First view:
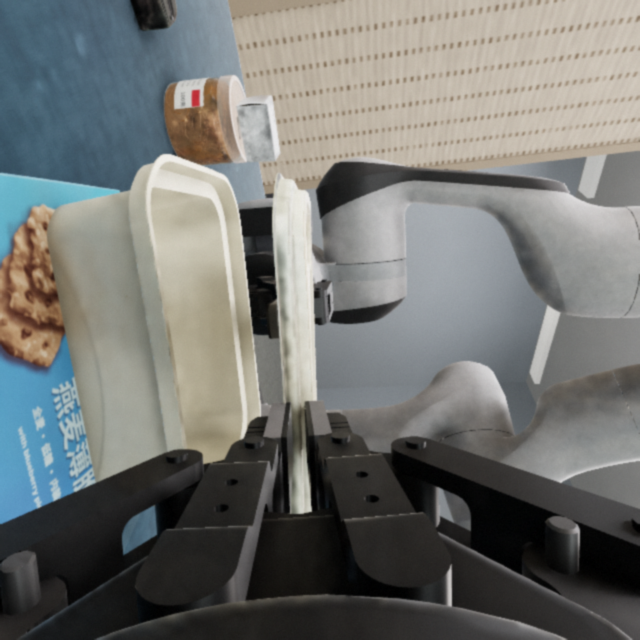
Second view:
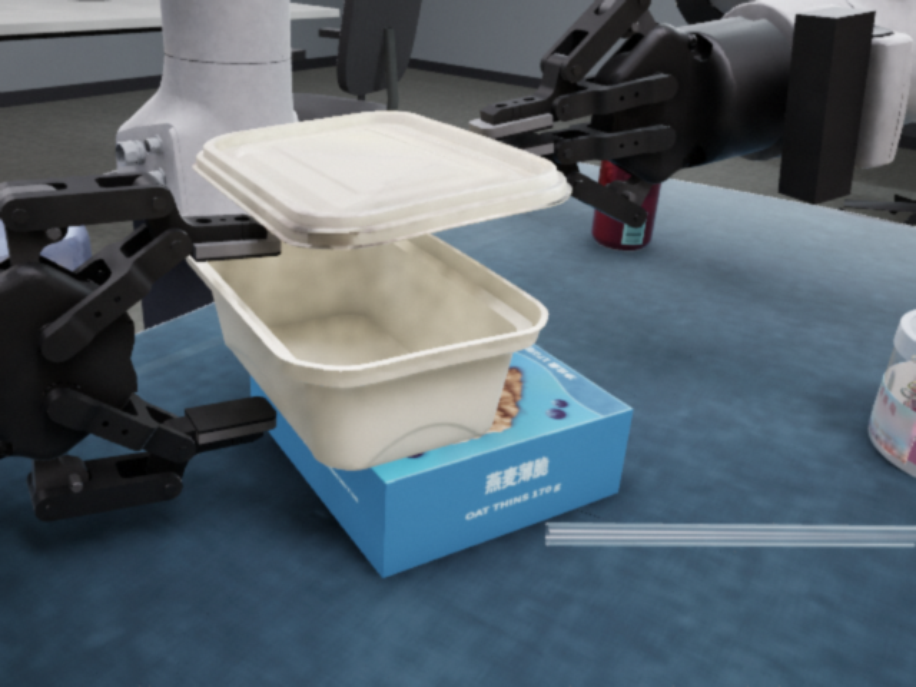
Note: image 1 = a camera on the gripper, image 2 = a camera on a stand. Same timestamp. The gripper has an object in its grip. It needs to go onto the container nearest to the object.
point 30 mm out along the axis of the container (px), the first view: (277, 337)
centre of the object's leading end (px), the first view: (291, 377)
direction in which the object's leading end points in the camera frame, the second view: [0.04, 0.89, 0.45]
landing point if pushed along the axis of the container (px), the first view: (216, 380)
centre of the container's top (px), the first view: (222, 339)
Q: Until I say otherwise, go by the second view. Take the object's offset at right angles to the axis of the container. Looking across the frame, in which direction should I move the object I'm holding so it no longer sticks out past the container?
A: To the left.
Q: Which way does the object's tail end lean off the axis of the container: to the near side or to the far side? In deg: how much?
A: 0°
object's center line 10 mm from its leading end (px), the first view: (311, 376)
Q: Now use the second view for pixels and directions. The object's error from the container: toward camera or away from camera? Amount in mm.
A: Away from camera, 22.5 mm.
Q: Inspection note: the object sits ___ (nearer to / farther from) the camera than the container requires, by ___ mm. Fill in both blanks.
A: Farther from, 22.5 mm
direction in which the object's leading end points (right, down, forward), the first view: [-1.00, 0.03, 0.00]
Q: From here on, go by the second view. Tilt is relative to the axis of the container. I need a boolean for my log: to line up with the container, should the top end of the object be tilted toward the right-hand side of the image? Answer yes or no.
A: yes
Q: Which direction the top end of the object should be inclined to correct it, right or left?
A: It should be inclined to the right.
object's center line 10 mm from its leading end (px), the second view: (366, 155)
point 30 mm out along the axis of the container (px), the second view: (352, 208)
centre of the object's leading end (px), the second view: (368, 176)
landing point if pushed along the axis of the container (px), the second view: (366, 254)
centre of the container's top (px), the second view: (351, 271)
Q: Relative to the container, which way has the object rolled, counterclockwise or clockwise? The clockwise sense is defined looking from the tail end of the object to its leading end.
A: clockwise
